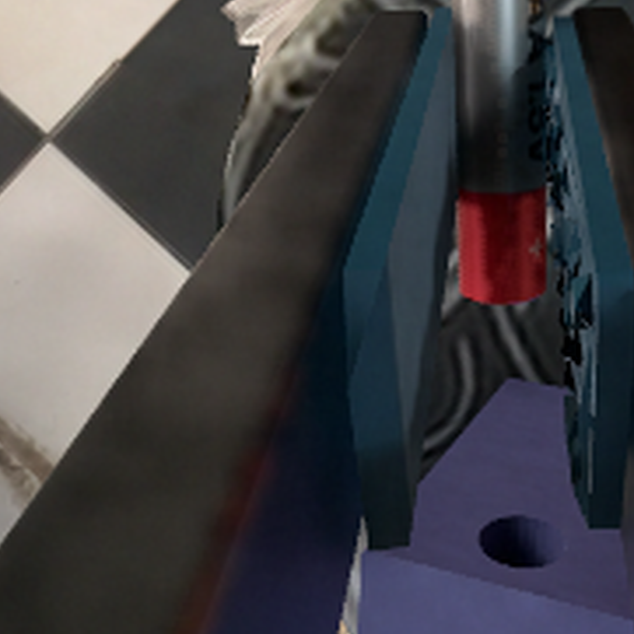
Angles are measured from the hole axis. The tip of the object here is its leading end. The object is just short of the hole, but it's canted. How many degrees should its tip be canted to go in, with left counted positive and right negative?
+4.4°

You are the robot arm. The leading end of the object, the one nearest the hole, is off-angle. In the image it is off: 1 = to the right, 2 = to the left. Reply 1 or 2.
1

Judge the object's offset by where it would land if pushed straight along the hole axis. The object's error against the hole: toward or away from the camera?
Toward

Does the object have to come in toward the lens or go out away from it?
out

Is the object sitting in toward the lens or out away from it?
in

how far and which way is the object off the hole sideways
4.3 mm left

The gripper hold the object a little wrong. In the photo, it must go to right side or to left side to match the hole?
Right side

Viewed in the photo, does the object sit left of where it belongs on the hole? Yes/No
Yes

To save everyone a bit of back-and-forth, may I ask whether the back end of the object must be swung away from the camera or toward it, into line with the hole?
Away

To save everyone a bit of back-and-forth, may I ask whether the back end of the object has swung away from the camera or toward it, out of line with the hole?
Toward
